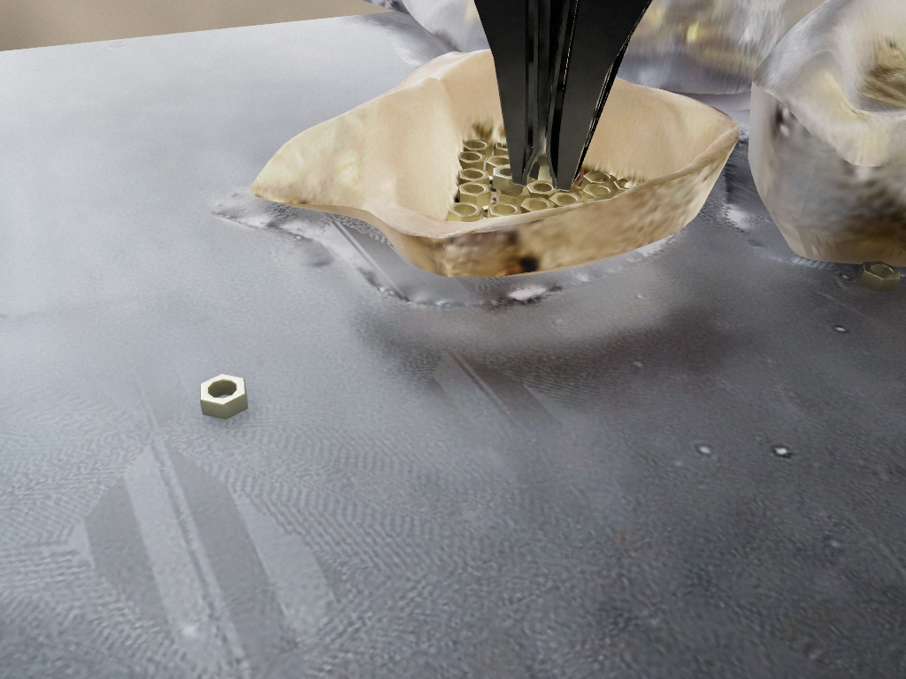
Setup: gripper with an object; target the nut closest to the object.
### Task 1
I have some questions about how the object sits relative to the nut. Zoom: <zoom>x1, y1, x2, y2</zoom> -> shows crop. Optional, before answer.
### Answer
<zoom>490, 130, 590, 230</zoom>
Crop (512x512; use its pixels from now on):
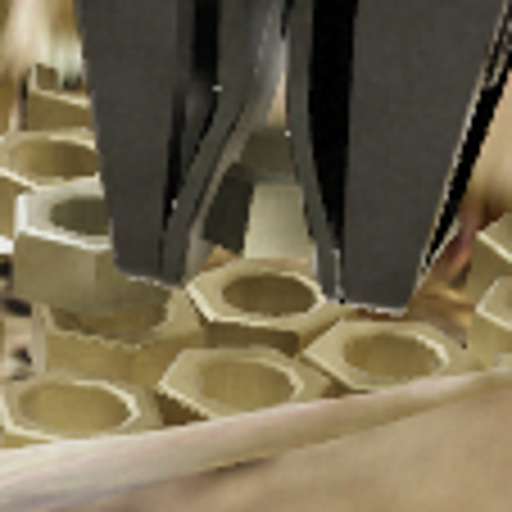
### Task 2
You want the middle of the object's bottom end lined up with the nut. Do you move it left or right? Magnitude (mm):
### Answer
0 mm
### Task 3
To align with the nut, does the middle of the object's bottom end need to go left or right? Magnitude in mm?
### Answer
0 mm
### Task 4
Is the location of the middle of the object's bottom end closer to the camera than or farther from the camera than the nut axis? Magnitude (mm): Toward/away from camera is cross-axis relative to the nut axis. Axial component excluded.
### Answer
0 mm
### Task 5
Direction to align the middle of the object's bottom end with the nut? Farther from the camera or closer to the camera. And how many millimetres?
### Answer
0 mm
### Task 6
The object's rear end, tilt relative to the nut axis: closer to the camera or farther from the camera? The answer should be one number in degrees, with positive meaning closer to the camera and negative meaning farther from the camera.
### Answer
-3.2
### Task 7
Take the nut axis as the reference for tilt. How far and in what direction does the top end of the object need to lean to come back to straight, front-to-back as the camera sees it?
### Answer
3.2° toward the camera
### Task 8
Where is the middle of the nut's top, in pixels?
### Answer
(245,381)
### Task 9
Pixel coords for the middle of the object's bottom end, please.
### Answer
(264,228)
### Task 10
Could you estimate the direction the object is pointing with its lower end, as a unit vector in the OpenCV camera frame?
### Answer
[-0.09, 0.83, 0.55]
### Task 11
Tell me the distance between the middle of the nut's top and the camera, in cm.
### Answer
20.4 cm
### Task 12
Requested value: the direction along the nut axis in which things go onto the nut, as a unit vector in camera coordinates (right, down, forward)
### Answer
[-0.04, 0.81, 0.59]
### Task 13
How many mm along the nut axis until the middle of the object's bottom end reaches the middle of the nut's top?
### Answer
8 mm
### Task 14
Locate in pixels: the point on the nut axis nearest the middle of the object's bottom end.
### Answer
(262,225)
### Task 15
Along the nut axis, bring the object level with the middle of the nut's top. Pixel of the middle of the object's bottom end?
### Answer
(246,384)
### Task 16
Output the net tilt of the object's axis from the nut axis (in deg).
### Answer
4.2°
